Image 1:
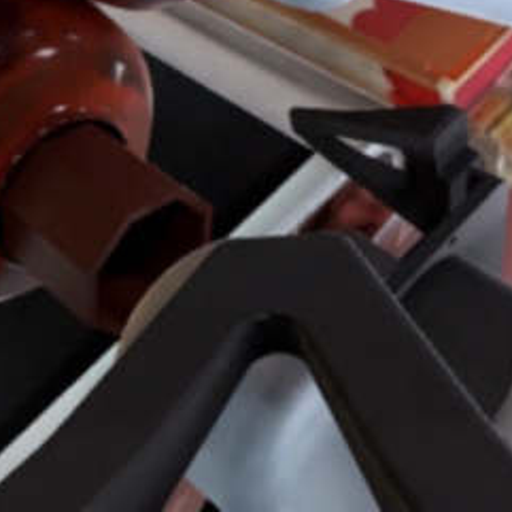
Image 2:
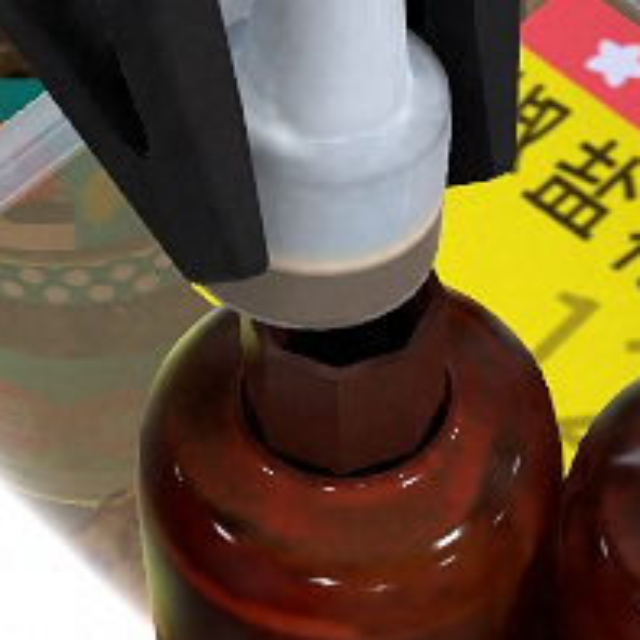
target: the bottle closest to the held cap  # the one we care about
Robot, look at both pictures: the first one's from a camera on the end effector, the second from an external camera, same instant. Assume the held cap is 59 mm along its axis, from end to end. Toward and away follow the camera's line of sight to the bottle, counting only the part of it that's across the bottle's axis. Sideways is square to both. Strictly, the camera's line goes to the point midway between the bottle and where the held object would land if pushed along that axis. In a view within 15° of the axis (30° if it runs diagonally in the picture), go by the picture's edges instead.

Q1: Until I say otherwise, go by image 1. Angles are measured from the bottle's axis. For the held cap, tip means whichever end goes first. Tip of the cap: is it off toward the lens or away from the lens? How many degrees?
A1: Away from the lens, 9°
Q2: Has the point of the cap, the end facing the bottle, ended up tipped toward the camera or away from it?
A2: Away from it
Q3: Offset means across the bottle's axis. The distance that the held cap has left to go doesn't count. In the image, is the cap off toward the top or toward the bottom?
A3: Bottom
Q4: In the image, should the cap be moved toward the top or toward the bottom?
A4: Top
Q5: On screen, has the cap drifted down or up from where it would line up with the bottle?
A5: Down
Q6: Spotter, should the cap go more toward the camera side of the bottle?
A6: Yes
